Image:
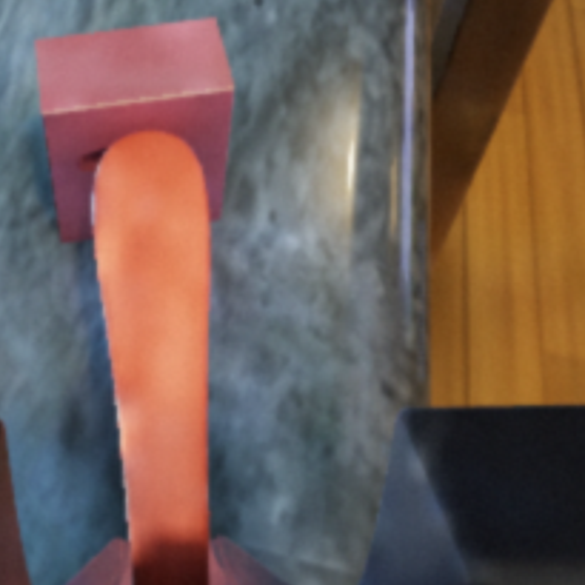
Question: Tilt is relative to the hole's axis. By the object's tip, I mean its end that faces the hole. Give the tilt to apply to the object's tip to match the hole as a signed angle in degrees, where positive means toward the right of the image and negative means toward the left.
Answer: -6.0°
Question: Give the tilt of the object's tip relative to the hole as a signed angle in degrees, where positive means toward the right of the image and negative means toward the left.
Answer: +6.0°
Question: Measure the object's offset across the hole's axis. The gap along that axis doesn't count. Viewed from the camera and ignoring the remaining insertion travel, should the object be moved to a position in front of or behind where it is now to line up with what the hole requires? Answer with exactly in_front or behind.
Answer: behind
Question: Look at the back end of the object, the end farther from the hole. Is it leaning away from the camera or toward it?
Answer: Away
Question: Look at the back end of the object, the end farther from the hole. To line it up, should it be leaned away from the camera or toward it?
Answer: Toward it
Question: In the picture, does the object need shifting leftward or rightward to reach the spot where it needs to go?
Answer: It needs shifting leftward.
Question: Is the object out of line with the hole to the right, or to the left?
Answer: right
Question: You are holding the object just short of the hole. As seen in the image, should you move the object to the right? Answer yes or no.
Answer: No
